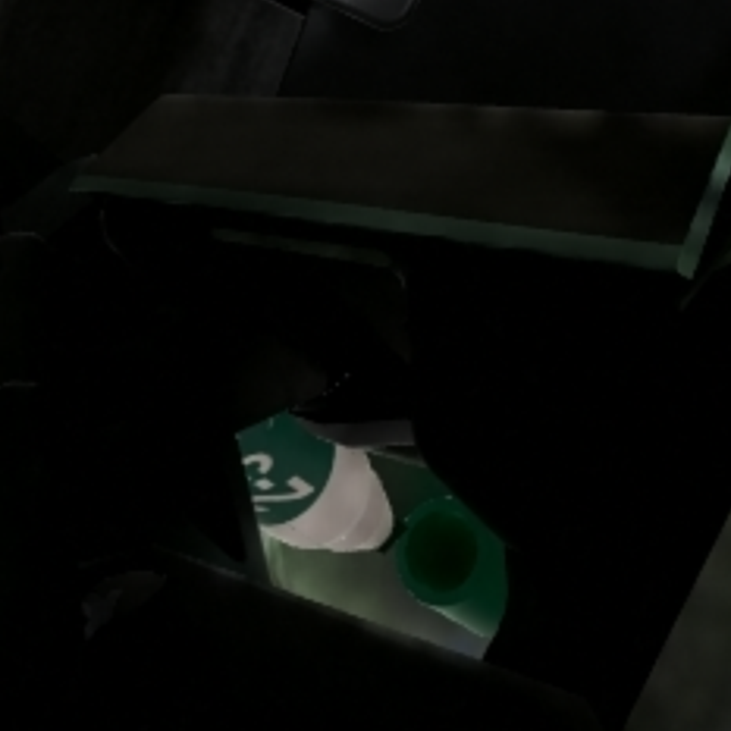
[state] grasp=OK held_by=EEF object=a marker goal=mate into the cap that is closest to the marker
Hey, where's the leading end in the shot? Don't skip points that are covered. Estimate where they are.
[395, 535]
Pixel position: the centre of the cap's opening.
[441, 550]
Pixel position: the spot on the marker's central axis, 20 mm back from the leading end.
[323, 484]
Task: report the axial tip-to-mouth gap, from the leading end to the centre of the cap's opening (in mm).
29
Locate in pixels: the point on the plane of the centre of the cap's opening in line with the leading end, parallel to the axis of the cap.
[489, 585]
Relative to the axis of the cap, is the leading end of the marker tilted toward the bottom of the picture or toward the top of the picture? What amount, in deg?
4 degrees down
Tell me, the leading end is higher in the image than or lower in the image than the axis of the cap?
Lower
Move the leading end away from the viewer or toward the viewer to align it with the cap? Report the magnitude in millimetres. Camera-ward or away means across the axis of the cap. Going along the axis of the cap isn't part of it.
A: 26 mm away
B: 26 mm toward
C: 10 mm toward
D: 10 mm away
D
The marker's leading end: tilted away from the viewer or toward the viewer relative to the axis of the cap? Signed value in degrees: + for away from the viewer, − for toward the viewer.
-2
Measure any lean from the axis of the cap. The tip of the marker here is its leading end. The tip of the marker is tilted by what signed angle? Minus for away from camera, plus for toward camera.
+2°
